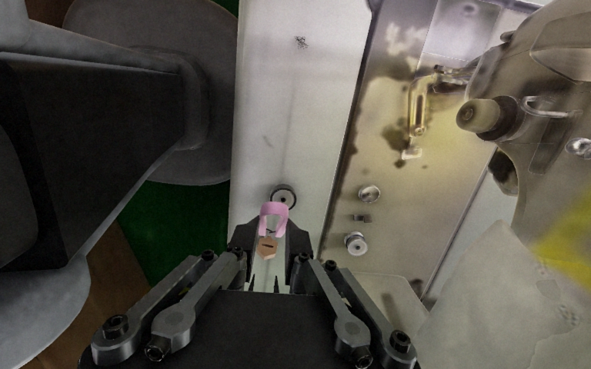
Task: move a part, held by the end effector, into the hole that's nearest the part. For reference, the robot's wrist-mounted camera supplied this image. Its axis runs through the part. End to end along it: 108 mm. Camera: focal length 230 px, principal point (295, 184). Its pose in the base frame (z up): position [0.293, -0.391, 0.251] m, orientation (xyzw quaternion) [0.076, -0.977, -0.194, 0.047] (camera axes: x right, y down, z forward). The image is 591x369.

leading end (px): (269, 238)
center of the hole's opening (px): (267, 245)
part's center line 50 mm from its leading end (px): (271, 227)
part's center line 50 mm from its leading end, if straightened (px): (273, 218)
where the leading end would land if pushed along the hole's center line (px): (266, 249)

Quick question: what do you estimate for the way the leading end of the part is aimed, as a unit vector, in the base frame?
[-0.02, 0.73, -0.69]

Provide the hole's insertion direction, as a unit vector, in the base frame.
[0.00, 0.84, -0.54]

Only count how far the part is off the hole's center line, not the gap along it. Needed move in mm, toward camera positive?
-4.2 mm

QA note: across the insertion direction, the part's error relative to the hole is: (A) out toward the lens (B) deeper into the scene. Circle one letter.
A

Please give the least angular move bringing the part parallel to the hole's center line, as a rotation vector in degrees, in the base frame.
[11, -1, -1]

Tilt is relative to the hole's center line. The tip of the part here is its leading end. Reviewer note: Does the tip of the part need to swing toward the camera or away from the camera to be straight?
The tip needs to swing 11° toward the camera.

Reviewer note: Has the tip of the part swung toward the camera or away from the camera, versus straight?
The tip has swung 11° away from the camera.
